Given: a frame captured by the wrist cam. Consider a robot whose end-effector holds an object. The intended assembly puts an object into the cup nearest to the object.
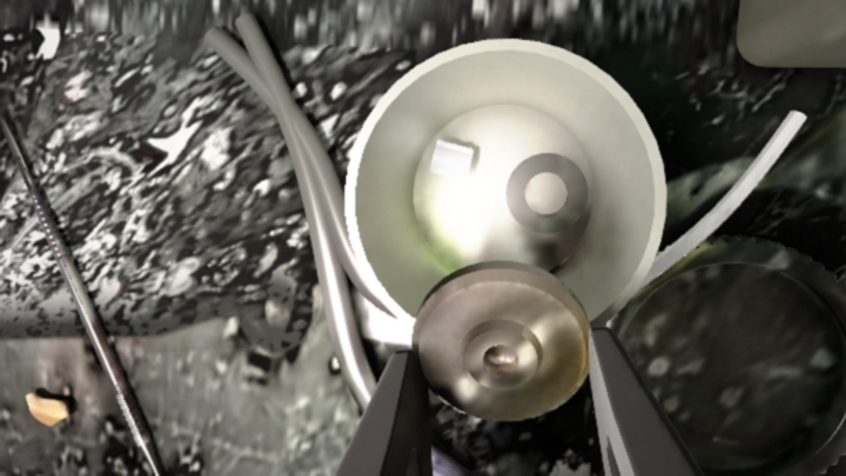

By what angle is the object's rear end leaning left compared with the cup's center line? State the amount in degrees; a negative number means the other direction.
-1

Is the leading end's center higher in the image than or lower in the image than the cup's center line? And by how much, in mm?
lower, 23.5 mm

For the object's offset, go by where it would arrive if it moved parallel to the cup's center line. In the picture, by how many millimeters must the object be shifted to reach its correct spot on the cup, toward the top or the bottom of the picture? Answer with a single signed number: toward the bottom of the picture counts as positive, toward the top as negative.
-23.5 mm

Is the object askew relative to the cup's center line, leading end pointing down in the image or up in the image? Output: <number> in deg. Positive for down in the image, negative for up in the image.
-17

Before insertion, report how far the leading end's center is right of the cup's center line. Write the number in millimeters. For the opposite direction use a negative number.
0.5

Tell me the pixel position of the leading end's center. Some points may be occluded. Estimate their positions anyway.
(500, 336)

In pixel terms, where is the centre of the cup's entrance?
(499, 203)

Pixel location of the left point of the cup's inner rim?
(354, 202)

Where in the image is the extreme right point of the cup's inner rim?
(655, 204)

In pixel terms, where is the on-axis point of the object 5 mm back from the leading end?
(500, 353)

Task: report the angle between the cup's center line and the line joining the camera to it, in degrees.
2°

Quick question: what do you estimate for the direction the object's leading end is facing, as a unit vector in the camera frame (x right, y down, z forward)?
[0.10, -0.37, 0.92]

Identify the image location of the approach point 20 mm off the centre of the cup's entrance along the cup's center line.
(498, 208)

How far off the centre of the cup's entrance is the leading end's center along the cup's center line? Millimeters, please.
Unclear when looking along the axis: probably 2 to 13 mm. A look from the side would help.

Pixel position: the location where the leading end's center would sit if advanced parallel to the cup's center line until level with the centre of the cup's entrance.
(501, 325)

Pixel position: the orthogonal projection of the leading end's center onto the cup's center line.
(499, 204)

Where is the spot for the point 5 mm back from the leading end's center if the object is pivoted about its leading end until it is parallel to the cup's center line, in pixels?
(500, 345)

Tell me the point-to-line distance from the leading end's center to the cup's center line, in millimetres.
23.5 mm
